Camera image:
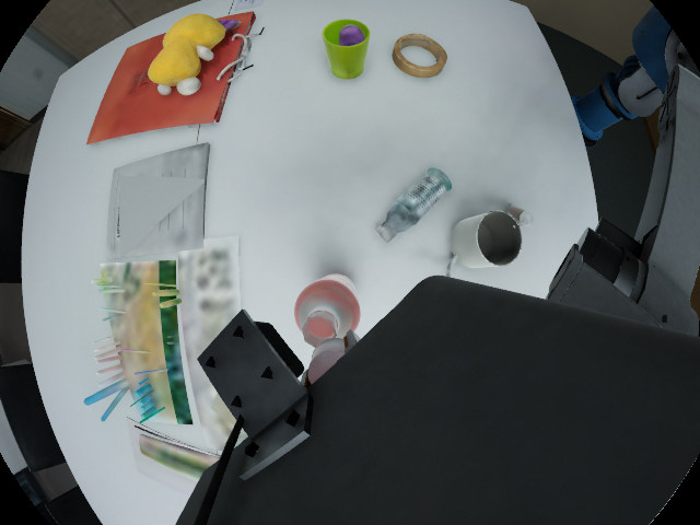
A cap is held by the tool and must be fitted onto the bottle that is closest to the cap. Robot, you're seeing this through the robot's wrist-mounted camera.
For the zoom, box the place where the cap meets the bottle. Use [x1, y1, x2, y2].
[270, 280, 380, 390]
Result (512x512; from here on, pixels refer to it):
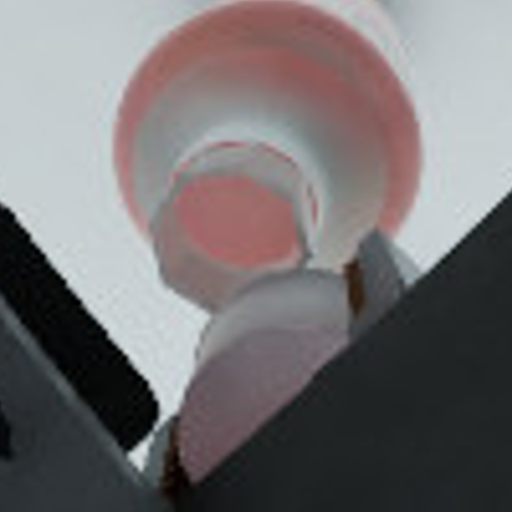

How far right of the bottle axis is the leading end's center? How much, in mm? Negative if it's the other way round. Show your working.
Leading end at [309, 379], bottle at [228, 241]
Gap along the axis ≈ 19.3 mm
Pushed straight on, it lands at [315, 335]
Its miss has a component of 108.3 px right
Scale that way ≈ 6.78 px/mm
Offset = 108.3 / 6.78 = 16.0 mm
So: 16.0

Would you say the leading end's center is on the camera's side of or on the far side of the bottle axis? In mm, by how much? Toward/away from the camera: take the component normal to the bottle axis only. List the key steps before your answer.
Leading end at [309, 379], bottle at [228, 241]
Gap along the axis ≈ 19.3 mm
Pushed straight on, it lands at [315, 335]
Its miss has a component of 68.6 px away from the camera
Scale that way ≈ 6.34 px/mm
Offset = 68.6 / 6.34 = 10.8 mm
So: 10.8 mm to the far side

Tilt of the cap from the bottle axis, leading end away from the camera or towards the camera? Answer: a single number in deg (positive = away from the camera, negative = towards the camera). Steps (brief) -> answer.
If it were straight, the cap would be seen about 20° from end-on
It's seen about 20° from end-on
Its back end leans 20 - 20 = 0°
So: 0

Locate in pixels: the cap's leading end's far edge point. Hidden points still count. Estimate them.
[280, 479]

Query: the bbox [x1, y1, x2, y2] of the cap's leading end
[192, 268, 427, 483]

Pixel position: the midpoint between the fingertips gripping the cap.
[302, 370]

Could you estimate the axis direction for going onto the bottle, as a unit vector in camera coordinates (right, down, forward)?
[0.00, 0.01, 1.00]

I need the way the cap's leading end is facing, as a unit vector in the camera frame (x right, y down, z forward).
[0.00, 0.02, 1.00]

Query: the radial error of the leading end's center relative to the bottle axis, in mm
19.3
